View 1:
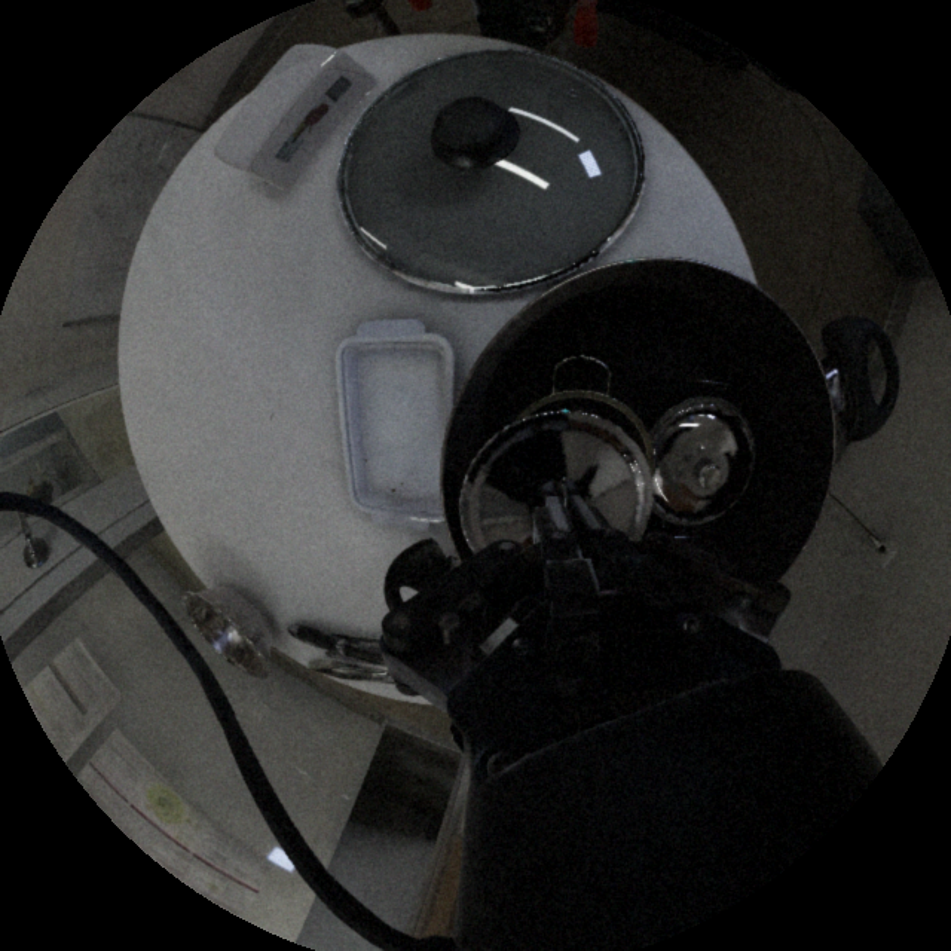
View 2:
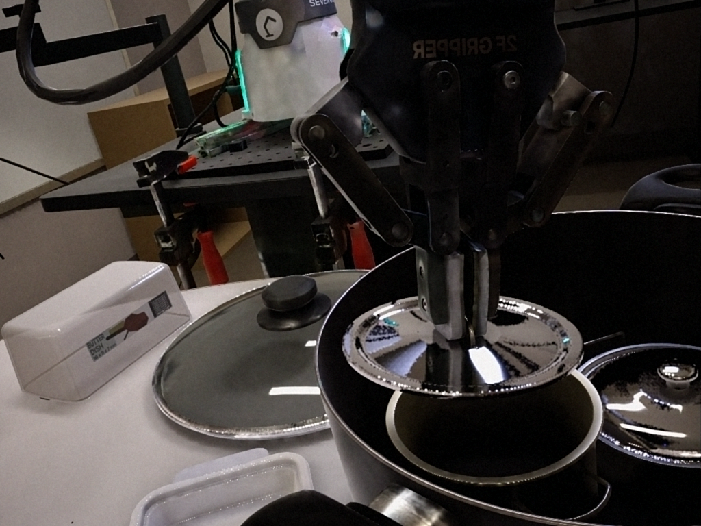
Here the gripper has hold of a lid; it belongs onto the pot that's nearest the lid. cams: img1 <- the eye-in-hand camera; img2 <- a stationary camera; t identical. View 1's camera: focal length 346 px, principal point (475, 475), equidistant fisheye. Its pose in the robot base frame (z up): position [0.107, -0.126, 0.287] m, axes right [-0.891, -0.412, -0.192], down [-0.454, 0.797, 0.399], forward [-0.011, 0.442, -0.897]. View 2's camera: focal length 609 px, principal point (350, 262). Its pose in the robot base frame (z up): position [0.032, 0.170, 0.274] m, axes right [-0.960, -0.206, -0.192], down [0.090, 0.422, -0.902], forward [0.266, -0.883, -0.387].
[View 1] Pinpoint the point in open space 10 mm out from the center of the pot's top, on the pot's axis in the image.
(578, 477)
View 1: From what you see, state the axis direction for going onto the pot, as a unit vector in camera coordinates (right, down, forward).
[0.19, -0.40, 0.90]
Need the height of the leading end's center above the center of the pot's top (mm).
41.3 mm
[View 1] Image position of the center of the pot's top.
(577, 471)
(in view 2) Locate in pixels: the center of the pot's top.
(489, 405)
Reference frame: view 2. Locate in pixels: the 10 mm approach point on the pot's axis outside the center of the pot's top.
(487, 387)
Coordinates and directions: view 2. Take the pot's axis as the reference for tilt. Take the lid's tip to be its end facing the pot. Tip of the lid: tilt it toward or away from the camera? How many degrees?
Away, 6°
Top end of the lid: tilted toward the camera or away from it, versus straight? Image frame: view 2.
Away
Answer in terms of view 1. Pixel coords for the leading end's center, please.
(559, 509)
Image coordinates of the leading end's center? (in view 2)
(458, 340)
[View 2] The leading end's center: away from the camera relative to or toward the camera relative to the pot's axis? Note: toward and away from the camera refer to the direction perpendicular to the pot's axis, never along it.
Toward
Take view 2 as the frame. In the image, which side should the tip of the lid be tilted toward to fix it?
Right
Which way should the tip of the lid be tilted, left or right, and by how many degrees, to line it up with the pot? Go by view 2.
Right, 7 degrees
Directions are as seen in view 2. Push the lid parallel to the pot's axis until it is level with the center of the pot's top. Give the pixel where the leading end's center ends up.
(470, 418)
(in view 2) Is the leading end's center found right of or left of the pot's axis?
Left
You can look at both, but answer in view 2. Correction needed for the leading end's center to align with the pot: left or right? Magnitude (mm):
Right, 9.4 mm
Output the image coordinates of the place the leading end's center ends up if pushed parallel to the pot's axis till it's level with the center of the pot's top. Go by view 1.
(558, 476)
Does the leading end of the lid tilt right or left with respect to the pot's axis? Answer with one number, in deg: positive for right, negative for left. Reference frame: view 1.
-9
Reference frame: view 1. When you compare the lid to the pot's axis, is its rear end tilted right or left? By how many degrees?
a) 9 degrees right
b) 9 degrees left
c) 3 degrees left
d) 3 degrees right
a
